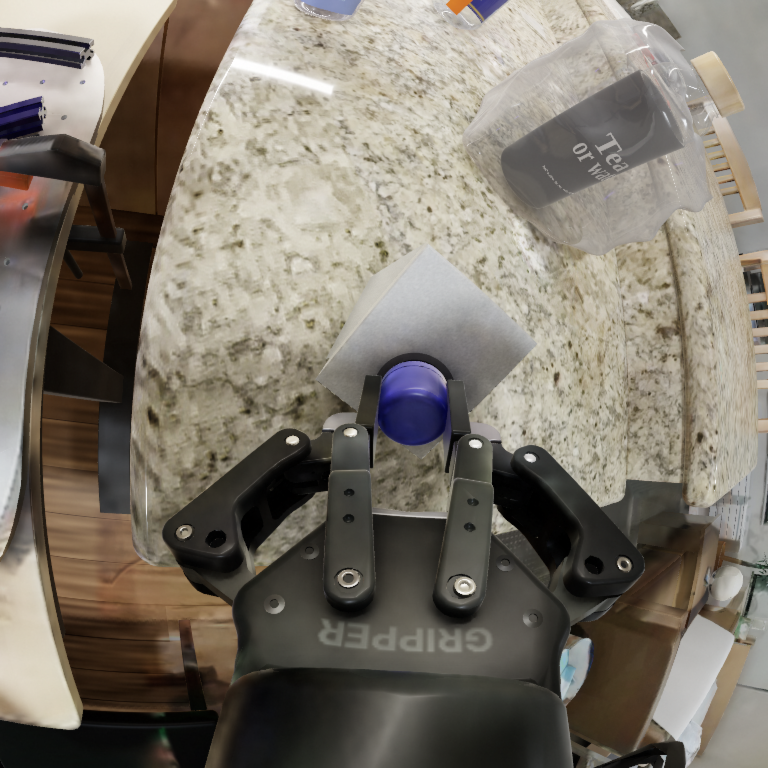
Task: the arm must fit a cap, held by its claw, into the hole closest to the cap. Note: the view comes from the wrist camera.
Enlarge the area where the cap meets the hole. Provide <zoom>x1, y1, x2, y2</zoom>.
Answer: <zoom>350, 320, 470, 440</zoom>
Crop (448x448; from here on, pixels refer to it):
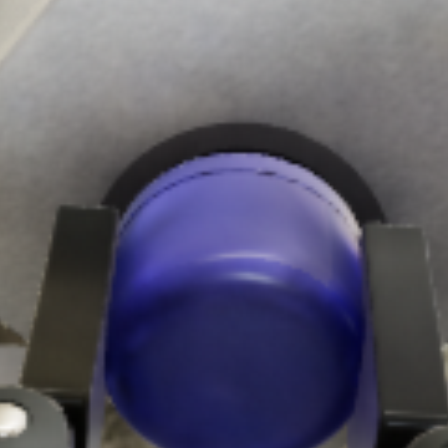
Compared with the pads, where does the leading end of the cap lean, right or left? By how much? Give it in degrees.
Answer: 0 degrees
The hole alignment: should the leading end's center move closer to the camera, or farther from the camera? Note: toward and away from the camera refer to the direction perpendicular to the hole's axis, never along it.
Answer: Farther
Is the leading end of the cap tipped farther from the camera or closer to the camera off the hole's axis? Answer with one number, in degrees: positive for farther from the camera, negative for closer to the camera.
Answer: -10
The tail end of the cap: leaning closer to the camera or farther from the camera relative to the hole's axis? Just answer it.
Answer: Farther
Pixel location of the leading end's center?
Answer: [239, 263]
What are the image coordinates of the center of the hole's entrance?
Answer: [240, 269]
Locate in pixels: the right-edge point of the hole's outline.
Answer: [367, 272]
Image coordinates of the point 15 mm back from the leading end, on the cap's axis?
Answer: [236, 334]
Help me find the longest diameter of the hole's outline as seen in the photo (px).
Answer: 254
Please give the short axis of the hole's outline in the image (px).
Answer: 233
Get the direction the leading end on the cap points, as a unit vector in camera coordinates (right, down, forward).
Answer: [0.08, -0.52, 0.85]
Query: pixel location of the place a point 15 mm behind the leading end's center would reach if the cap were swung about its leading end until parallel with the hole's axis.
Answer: [237, 315]
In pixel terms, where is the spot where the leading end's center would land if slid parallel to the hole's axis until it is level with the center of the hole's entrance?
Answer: [239, 245]
